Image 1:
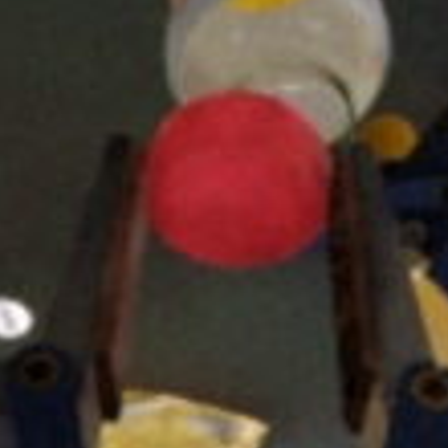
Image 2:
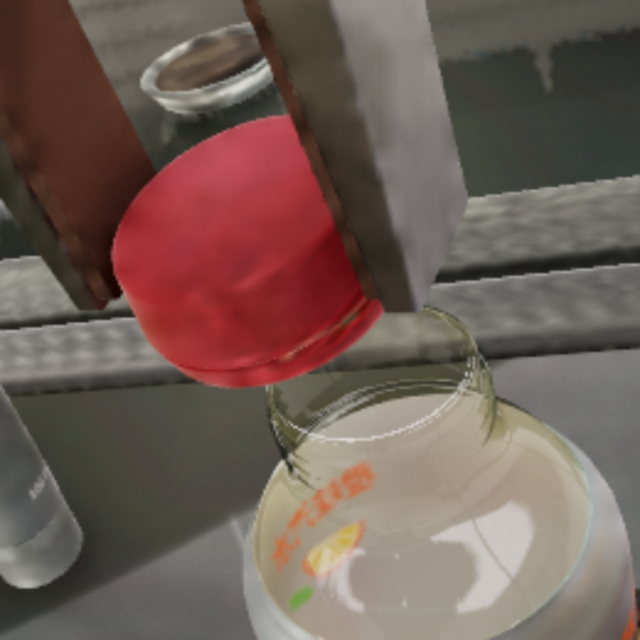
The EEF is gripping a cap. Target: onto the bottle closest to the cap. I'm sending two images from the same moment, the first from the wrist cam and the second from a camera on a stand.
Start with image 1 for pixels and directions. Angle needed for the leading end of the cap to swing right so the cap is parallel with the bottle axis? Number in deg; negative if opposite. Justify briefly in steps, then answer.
Leading end at (238, 152)
10 mm back along its center line: (237, 186)
If it were straight, that would be at (240, 180)
The difference has a component of 3.5 px left
At about 4.79 px/mm, that's 3.5 / 4.79 = 0.7 mm
Its rear end leans asin(0.7 / 10) = 4° that way, so its leading end points right
Final answer: -4

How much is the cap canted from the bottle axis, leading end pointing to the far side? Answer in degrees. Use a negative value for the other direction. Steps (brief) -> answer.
Leading end at (238, 152)
10 mm back along its center line: (237, 186)
If it were straight, that would be at (240, 180)
The difference has a component of 5.6 px to the far side
At about 3.77 px/mm, that's 5.6 / 3.77 = 1.5 mm
Its rear end leans asin(1.5 / 10) = 9° that way, so its leading end points to the near side
Final answer: -9

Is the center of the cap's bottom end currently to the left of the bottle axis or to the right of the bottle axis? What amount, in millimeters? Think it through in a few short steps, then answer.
Leading end at (238, 152), bottle at (289, 139)
Gap along the axis ≈ 10.2 mm
Pushed straight on, it lands at (237, 126)
Its miss has a component of 50.5 px left
Scale that way ≈ 4.38 px/mm
Offset = 50.5 / 4.38 = 11.5 mm
Final answer: left, 11.5 mm

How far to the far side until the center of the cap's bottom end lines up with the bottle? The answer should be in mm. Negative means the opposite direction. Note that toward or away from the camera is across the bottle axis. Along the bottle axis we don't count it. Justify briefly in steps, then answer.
Image 1: leading end at (238, 152), bottle at (289, 139)
Image 2: leading end at (282, 291), bottle at (369, 368)
Let g be the gap along the axis, d the offset away from image 1's camera, and s the offset to the right in image 1
s ≈ -11.5 mm
In image 1 it looks 1.0 mm out along the axis: 0.58 g + 0.81 d + 0.04 s = 1.0
In image 2 it looks 14.0 mm out along the axis: 0.78 g - 0.57 d - 0.25 s = 14.0
Solving: g = 10.2 mm, d = -5.5 mm
Final answer: 5.5
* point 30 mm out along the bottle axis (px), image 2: (311, 186)
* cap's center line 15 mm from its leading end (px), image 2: (239, 214)
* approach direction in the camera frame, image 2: [0.32, 0.80, 0.51]
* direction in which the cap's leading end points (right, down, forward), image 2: [0.43, 0.69, 0.58]
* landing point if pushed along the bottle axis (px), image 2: (301, 345)

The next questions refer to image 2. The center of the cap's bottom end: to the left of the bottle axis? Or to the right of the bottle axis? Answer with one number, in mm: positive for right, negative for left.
-8.0

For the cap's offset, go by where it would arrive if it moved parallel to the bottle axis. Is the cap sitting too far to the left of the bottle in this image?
Yes
